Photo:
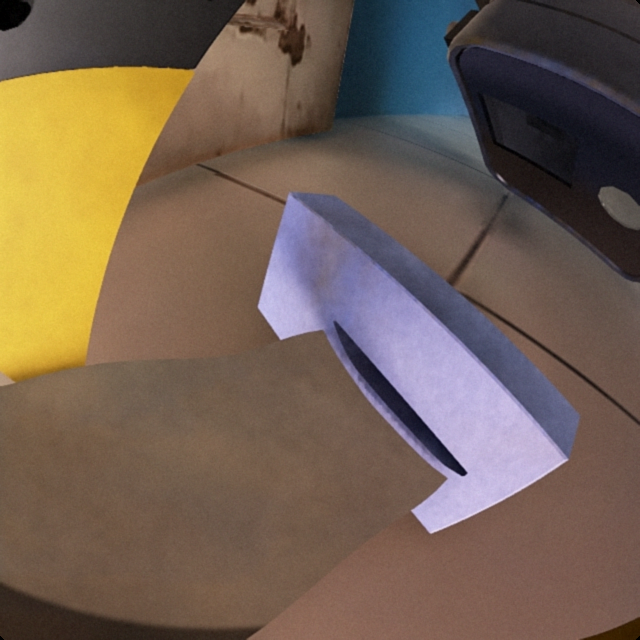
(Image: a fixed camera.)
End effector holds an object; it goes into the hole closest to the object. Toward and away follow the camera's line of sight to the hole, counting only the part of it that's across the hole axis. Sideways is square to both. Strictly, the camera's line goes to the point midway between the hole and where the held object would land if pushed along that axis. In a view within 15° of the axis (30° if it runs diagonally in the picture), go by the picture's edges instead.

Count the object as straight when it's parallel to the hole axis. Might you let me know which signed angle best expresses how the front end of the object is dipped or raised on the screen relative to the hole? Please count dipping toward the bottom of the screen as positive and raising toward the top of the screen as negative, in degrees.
+3.3°
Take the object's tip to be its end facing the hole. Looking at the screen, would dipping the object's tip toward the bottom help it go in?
No
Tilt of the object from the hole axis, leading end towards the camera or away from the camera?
away
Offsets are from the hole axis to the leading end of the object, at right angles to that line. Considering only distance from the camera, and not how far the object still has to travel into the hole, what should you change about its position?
Move it closer to the camera
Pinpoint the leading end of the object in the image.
[378, 404]
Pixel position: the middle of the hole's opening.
[391, 398]
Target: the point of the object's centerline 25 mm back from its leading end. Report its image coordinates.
[311, 432]
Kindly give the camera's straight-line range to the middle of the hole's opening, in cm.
8.7 cm
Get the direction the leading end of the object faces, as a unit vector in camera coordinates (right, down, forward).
[0.73, -0.07, 0.68]
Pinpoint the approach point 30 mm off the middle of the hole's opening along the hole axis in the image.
[304, 445]
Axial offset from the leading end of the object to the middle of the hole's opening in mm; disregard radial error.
2.1 mm
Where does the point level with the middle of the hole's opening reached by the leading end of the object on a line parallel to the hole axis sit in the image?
[383, 401]
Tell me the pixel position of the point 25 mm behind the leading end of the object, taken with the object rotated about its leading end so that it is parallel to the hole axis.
[307, 441]
